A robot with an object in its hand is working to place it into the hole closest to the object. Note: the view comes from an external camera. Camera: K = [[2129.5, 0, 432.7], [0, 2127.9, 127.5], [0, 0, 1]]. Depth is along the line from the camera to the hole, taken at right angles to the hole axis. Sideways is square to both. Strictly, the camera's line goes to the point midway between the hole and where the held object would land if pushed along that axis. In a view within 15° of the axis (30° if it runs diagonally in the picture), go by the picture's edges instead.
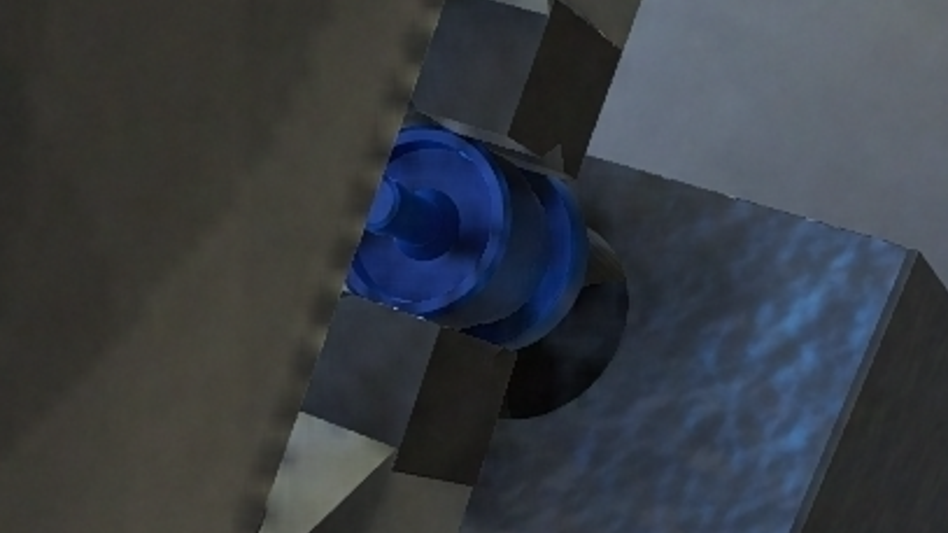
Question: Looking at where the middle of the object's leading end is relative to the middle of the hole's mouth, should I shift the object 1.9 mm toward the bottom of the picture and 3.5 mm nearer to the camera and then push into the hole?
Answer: Not yet. Swing the object's back end 7° toward the top of the picture and 12° further from the camera, pivoting on its leading end. Then make that move, and guide it straight in.
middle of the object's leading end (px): (497, 255)
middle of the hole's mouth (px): (528, 316)
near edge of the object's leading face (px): (570, 315)
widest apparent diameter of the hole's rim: 215 px
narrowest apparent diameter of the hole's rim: 179 px
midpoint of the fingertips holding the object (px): (463, 241)
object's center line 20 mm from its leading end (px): (389, 206)
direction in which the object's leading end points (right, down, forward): [0.38, 0.22, 0.90]
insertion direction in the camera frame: [0.45, 0.42, 0.79]
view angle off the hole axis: 33°
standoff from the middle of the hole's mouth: 3.3 mm
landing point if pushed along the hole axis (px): (516, 272)
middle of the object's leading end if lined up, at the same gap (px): (510, 300)
